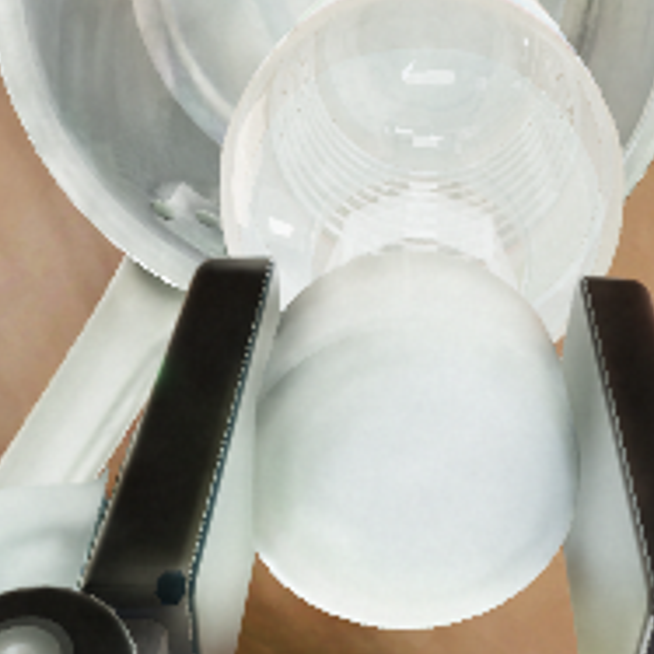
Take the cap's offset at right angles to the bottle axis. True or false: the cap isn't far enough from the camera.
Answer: True

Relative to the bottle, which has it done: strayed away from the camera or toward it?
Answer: toward
